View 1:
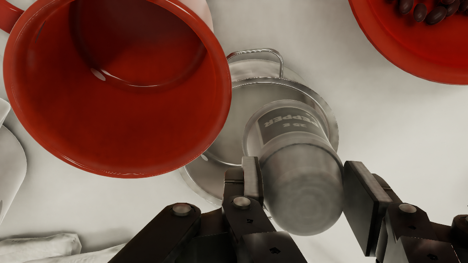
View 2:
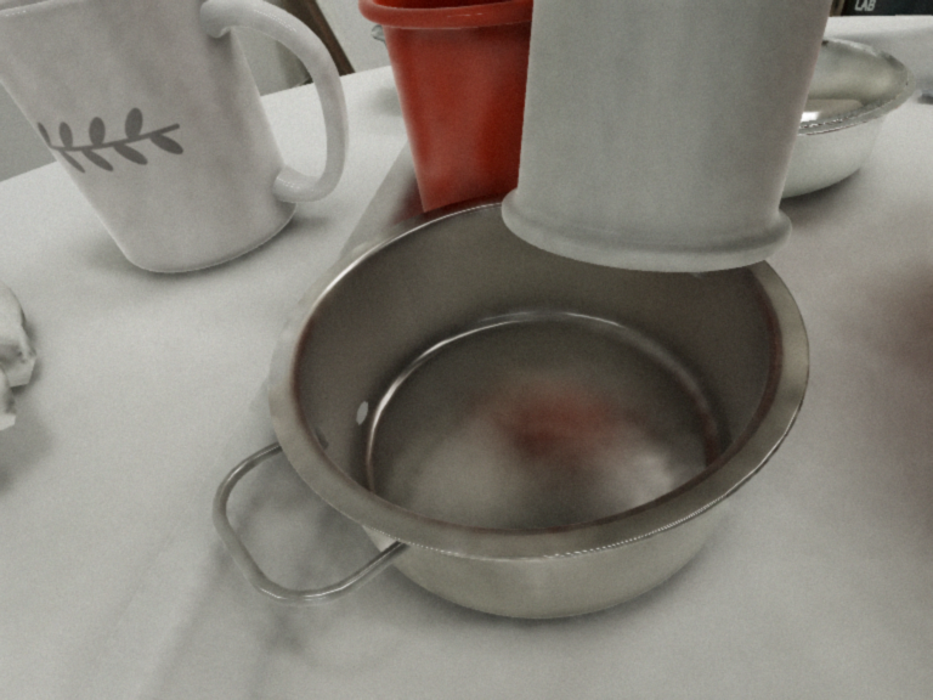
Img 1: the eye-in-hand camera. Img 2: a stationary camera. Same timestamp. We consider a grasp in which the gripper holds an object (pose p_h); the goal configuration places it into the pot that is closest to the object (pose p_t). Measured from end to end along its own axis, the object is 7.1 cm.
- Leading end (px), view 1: (284, 140)
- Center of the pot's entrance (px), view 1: (257, 151)
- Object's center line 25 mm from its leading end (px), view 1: (291, 158)
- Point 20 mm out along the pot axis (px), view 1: (262, 172)
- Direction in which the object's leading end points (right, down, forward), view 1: [-0.01, -0.34, 0.94]
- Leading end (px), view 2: (635, 221)
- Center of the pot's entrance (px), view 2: (518, 312)
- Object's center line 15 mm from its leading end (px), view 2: (651, 128)
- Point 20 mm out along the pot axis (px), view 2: (507, 221)
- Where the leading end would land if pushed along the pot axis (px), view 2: (630, 293)
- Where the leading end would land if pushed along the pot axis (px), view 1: (279, 124)

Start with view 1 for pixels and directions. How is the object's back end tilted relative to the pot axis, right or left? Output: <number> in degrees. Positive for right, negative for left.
-1

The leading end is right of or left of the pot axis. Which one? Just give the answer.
Right

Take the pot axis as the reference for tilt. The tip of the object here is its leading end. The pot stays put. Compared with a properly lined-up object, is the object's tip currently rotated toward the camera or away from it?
The tip is rotated 15° away from the camera.

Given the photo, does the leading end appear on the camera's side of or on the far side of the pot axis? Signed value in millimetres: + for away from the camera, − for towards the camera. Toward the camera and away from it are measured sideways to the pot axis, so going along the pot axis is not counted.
-14.6

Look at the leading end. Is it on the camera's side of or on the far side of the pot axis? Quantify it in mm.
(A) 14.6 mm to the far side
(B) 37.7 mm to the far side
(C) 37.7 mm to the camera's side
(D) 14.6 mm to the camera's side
D

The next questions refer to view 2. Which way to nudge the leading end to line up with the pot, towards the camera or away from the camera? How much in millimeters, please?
4.6 mm towards

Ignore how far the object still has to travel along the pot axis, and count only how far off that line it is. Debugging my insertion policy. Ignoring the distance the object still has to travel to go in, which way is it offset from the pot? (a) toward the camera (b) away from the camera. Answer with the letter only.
b

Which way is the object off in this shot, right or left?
It's off to the right.

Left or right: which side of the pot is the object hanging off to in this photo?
right
